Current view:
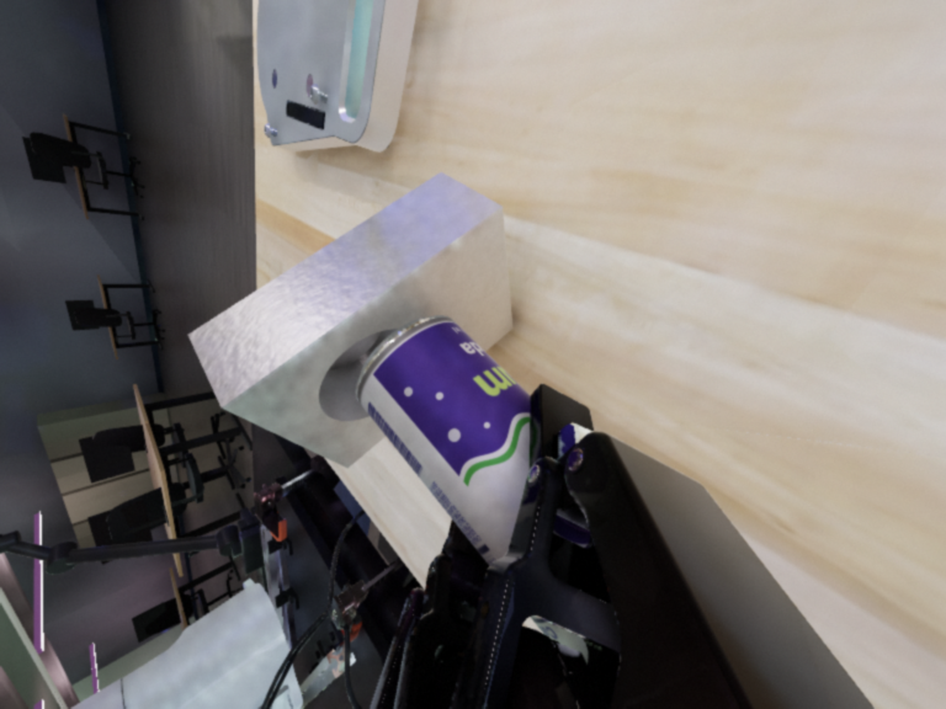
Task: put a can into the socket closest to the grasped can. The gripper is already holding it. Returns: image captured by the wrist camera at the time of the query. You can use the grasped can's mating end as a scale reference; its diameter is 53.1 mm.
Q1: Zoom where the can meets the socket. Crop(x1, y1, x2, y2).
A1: crop(230, 190, 680, 640)
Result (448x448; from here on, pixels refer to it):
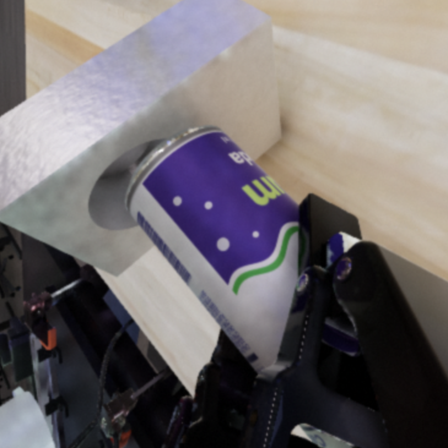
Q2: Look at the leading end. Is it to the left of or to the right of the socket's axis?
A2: Right
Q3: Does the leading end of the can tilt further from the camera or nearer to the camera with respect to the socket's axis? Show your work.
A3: If it were straight, the can would be seen about 54° from end-on
It's seen about 64° from end-on
Its back end leans 64 - 54 = 10° further from the camera, so its leading end points nearer to the camera
=> Nearer
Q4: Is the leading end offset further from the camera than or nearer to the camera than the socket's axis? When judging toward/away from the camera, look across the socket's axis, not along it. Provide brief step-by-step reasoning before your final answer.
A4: Leading end at (172, 164), socket at (146, 186)
Gap along the axis ≈ 6.7 mm
Pushed straight in, it lands at (163, 156)
Its miss has a component of 12.4 px nearer to the camera
Scale that way ≈ 1.33 px/mm
Offset = 12.4 / 1.33 = 9.3 mm
=> Nearer
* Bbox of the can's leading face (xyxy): [125, 124, 212, 201]
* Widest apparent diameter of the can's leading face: 106 px
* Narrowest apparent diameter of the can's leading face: 46 px
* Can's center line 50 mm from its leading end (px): (249, 249)
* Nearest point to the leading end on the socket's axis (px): (154, 195)
